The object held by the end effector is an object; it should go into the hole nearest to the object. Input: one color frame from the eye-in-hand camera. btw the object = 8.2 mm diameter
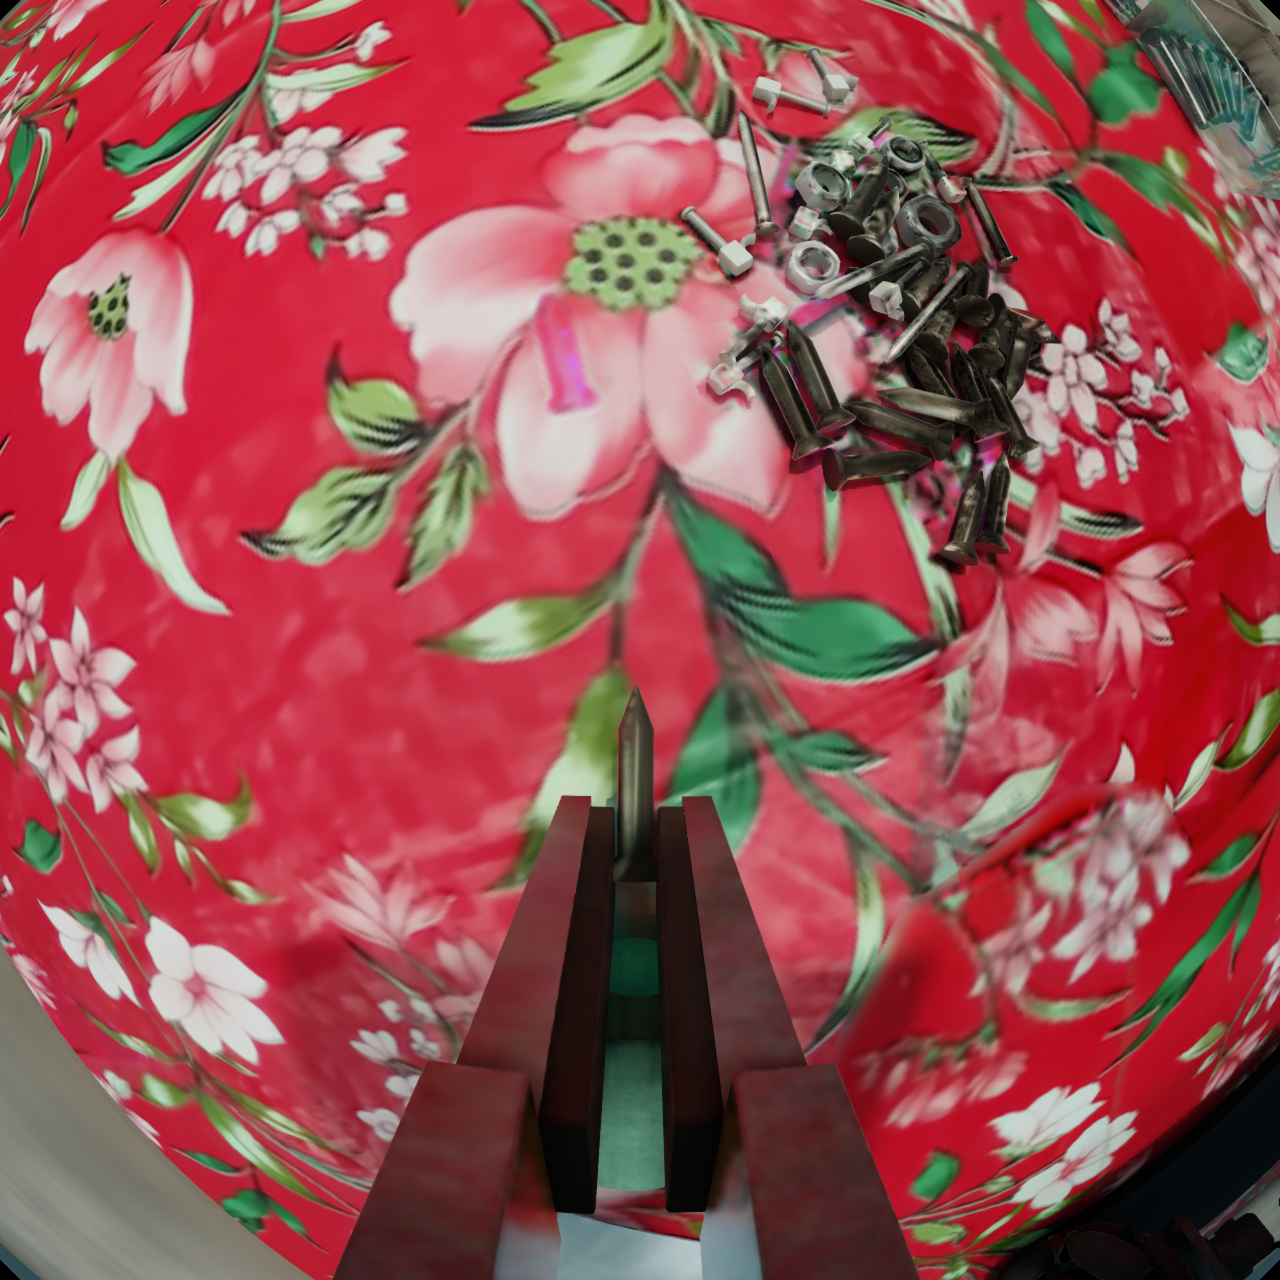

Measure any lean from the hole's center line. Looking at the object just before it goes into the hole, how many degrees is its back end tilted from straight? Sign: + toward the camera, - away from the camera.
-21°
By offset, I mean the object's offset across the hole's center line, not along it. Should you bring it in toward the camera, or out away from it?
In toward the camera
